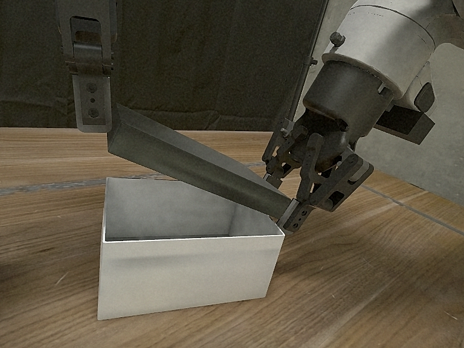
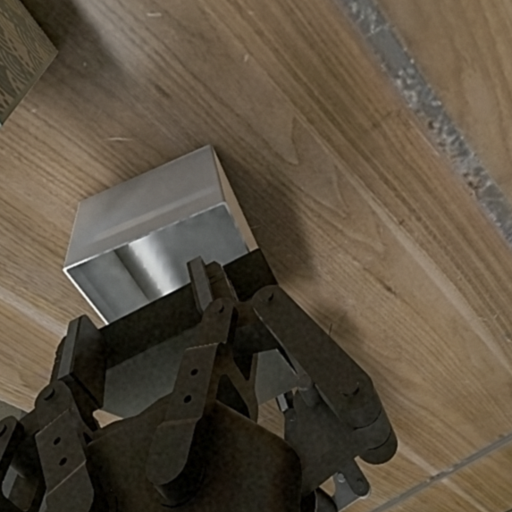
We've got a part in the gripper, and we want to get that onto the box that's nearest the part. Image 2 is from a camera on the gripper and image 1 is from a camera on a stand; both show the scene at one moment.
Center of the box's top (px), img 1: (191, 204)
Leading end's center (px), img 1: (190, 169)
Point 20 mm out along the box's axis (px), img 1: (195, 186)
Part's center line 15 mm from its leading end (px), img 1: (197, 155)
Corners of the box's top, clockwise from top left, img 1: (105, 176), (242, 182), (286, 235), (102, 243)
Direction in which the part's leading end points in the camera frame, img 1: [-0.47, 0.87, 0.13]
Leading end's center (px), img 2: (209, 348)
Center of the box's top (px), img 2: (195, 317)
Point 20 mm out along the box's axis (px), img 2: (198, 339)
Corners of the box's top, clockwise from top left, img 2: (61, 269), (226, 199), (301, 355), (171, 405)
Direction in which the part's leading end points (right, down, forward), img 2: [-0.35, -0.69, 0.63]
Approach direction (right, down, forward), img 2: [-0.14, -0.50, 0.85]
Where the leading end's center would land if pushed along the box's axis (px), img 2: (203, 308)
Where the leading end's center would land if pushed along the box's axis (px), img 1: (185, 200)
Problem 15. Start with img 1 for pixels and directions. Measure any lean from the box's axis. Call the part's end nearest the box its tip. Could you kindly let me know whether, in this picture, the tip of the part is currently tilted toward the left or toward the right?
The tip is tilted toward the left.
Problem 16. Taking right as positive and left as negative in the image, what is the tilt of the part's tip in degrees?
-17°
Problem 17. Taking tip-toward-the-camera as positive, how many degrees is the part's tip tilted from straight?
12 degrees
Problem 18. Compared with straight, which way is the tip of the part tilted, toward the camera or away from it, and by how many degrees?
Toward the camera, 12°
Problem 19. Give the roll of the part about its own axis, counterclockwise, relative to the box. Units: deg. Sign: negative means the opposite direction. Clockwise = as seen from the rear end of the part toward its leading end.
1
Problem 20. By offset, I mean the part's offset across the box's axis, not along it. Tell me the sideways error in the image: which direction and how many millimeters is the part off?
Left, 7.3 mm
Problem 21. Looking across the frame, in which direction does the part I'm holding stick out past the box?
To the left.
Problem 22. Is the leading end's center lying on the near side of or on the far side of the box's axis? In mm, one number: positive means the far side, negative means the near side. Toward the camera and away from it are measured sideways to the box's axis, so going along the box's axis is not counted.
6.7
